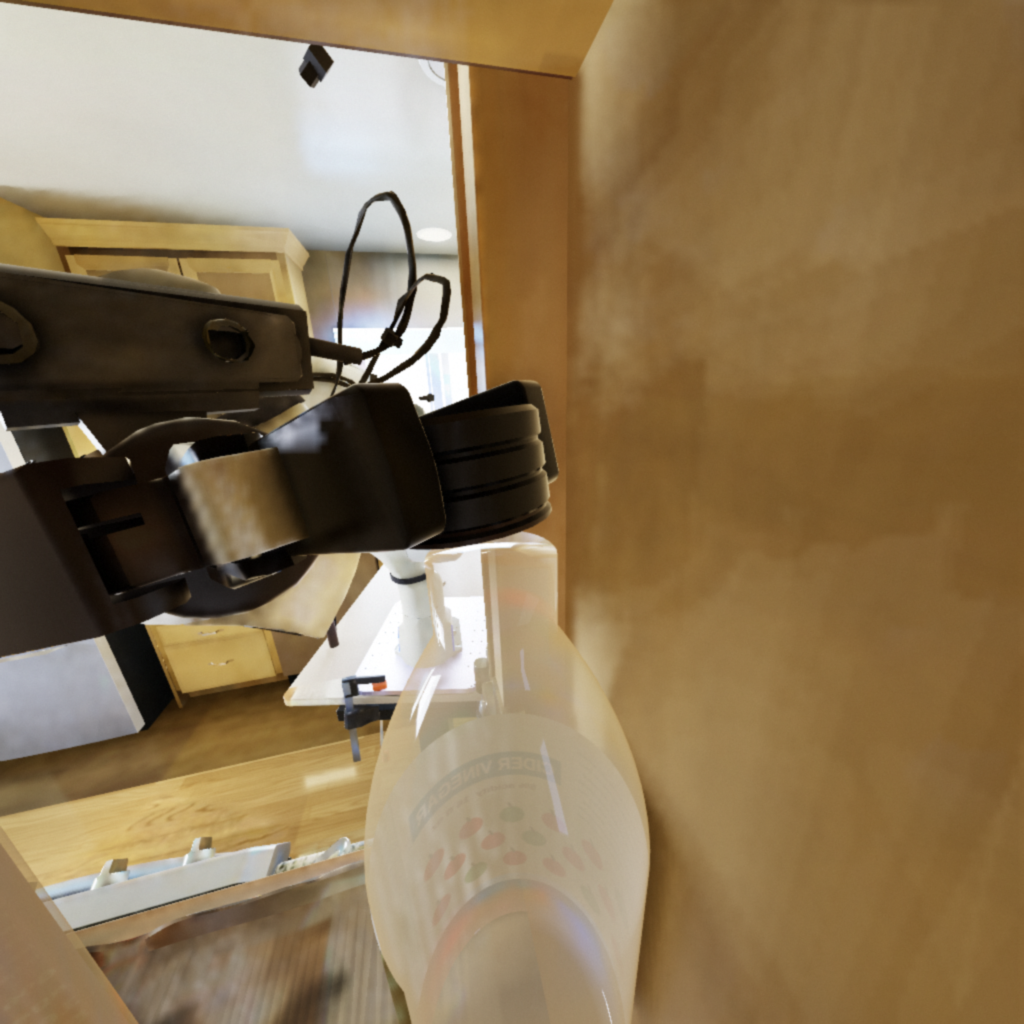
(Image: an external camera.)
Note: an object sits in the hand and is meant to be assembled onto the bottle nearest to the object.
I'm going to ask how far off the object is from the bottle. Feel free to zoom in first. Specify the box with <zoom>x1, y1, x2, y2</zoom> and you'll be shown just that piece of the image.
<zoom>310, 290, 650, 630</zoom>
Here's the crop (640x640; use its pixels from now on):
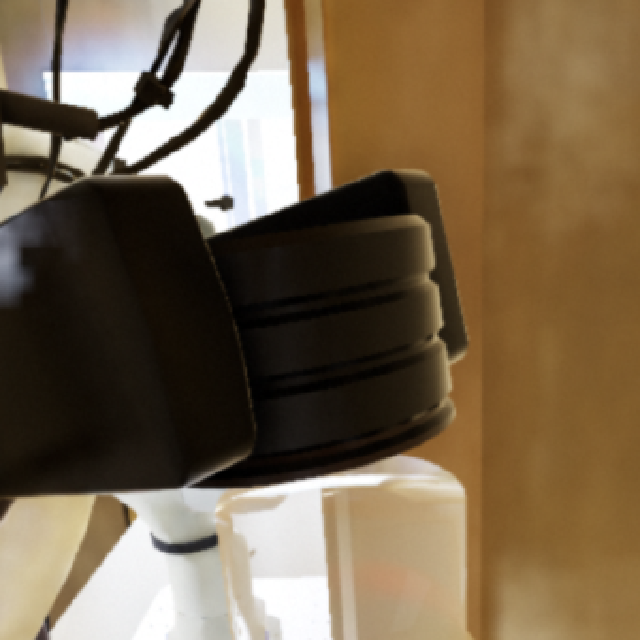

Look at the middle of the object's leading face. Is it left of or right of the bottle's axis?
Left

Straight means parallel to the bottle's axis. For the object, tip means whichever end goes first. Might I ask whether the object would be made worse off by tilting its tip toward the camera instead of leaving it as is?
Yes

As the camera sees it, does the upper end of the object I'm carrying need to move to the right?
Yes
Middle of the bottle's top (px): (341, 496)
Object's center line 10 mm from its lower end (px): (285, 334)
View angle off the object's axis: 75.8°
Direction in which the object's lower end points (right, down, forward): [0.15, 0.96, 0.24]
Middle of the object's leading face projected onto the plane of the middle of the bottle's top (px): (309, 497)
